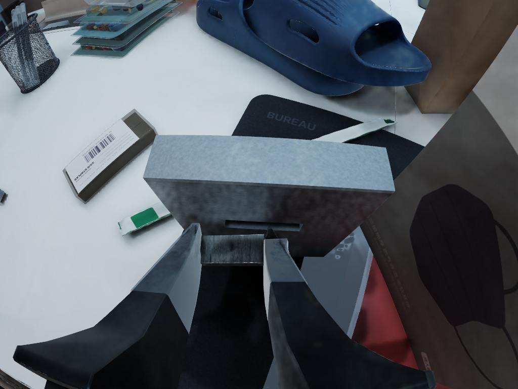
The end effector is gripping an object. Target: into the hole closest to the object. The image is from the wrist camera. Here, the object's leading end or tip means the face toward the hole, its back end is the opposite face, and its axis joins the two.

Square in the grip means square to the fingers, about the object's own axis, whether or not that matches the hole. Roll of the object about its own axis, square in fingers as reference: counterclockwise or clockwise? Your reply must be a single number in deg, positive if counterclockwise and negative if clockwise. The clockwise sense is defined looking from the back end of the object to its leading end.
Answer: 10.3

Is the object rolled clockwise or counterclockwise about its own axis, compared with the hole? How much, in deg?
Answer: 9.9° counterclockwise

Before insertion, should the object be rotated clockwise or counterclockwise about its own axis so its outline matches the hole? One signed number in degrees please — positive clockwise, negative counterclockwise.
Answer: 9.9

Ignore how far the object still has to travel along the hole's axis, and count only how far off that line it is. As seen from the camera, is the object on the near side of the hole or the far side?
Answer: far

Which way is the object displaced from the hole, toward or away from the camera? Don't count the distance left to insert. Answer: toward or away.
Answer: away

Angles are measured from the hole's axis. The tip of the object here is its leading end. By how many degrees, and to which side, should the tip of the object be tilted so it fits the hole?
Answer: 2.3° to the right

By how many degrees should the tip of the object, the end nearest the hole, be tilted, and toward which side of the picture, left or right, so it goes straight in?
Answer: 2.3° to the right

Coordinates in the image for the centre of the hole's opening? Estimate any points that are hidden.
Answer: (262, 225)

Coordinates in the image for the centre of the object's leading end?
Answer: (231, 236)

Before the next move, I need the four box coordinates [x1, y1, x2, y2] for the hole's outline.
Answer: [221, 219, 303, 231]

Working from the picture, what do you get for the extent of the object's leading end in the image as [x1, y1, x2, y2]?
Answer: [197, 233, 266, 239]

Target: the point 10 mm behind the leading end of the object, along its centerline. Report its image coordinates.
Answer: (230, 259)

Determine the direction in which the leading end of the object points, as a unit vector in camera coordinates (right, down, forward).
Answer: [0.01, -0.89, 0.45]

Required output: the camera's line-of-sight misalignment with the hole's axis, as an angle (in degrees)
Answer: 71.5

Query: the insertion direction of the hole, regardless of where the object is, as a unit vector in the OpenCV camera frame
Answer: [0.05, -0.90, 0.43]

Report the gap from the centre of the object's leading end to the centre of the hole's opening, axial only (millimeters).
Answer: 5

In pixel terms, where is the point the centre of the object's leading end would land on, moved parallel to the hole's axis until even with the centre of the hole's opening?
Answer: (232, 225)

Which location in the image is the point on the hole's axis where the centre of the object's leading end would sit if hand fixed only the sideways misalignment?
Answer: (261, 237)

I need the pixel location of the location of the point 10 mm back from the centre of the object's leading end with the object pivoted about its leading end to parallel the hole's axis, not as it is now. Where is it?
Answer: (229, 259)
